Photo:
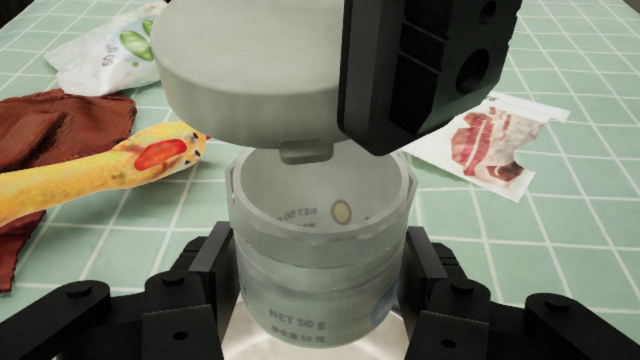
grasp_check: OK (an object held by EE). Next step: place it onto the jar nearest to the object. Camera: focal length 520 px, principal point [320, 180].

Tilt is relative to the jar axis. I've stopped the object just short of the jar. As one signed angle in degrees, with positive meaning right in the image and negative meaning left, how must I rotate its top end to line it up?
4.0°

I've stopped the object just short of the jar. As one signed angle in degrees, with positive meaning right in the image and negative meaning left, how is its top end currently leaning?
-4.0°

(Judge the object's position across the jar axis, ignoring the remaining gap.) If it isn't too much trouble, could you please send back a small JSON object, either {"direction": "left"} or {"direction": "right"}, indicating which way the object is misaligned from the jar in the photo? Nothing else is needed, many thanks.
{"direction": "left"}

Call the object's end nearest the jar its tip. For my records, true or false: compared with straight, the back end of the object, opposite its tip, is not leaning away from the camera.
True

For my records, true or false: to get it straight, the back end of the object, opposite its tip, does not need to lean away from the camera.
False

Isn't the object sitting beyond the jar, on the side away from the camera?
No
